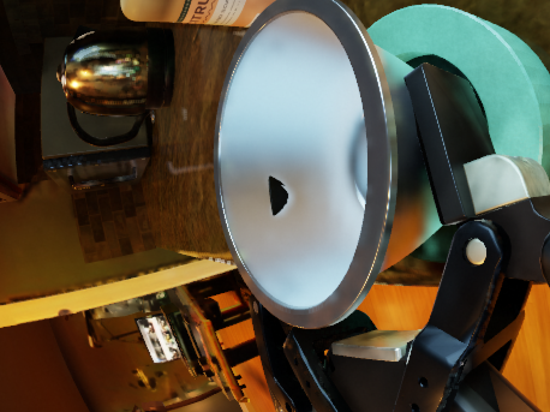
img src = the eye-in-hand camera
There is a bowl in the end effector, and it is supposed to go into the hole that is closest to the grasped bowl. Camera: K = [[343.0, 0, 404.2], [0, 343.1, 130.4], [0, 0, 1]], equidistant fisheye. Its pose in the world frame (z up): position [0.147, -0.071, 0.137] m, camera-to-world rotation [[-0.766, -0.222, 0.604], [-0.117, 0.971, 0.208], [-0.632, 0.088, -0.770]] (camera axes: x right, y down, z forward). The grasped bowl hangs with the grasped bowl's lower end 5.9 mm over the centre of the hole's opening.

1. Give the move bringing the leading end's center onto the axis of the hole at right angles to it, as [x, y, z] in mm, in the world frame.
[2.1, -7.1, 0.0]
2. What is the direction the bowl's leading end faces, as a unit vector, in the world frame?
[-0.04, 0.13, -0.99]
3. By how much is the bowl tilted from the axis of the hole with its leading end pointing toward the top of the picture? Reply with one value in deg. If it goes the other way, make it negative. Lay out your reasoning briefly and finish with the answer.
Leading end at (404, 158)
50 mm back along its center line: (289, 159)
If it were straight, that would be at (291, 183)
The difference has a component of 24.1 px toward the top of the picture
At about 3.57 px/mm, that's 24.1 / 3.57 = 6.8 mm
Its back end leans asin(6.8 / 50) = 8° that way, so its leading end points toward the bottom of the picture
Final answer: -8
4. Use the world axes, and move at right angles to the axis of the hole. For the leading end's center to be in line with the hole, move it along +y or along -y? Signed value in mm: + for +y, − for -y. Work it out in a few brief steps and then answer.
Move toward the bottom of the picture ≈ -7.3 mm, along [-0.40, 0.92, 0.00]
Move to the far side ≈ -0.9 mm, along [0.92, 0.40, 0.00]
y: -7.3 × 0.92 + -0.9 × 0.4 = -7.1 mm
Final answer: -7.1
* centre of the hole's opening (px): (411, 137)
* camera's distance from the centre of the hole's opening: 13.5 cm
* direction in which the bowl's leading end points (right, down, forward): [0.64, 0.05, 0.77]
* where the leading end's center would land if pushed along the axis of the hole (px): (413, 156)
